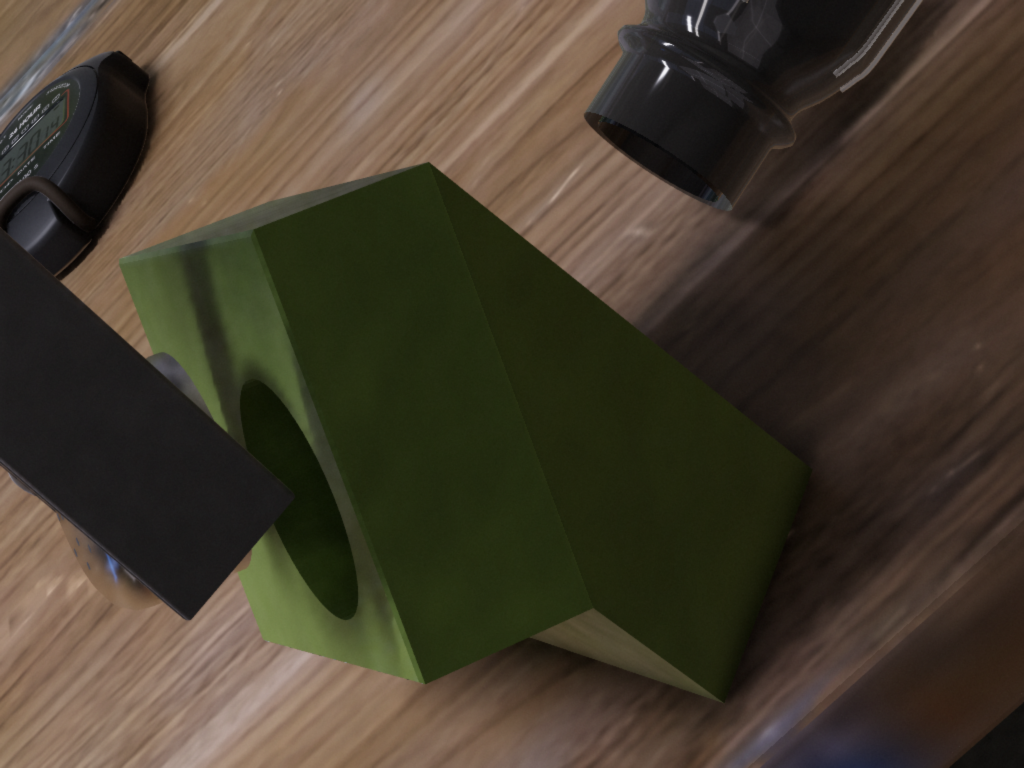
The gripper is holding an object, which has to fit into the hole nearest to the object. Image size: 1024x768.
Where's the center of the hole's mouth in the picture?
(297, 499)
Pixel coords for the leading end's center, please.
(201, 461)
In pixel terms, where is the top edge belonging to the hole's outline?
(247, 379)
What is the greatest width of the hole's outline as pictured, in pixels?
260 px
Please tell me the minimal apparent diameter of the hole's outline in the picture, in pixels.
66 px
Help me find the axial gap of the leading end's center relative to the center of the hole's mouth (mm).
11.4 mm
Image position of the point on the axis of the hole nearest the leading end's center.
(227, 529)
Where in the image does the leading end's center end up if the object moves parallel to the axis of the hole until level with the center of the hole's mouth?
(272, 431)
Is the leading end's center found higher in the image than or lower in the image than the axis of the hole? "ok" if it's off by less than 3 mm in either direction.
Higher
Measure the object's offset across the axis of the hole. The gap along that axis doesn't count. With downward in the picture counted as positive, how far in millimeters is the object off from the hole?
-10.6 mm
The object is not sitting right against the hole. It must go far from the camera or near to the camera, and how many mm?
Far from the camera, by 1.9 mm.
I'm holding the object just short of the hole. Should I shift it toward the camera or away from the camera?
I should shift it away from the camera.
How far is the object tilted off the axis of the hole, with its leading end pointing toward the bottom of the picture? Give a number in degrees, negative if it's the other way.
1
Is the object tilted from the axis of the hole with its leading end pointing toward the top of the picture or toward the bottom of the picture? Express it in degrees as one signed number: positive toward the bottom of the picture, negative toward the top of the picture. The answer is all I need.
1
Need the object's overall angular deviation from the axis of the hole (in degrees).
1°
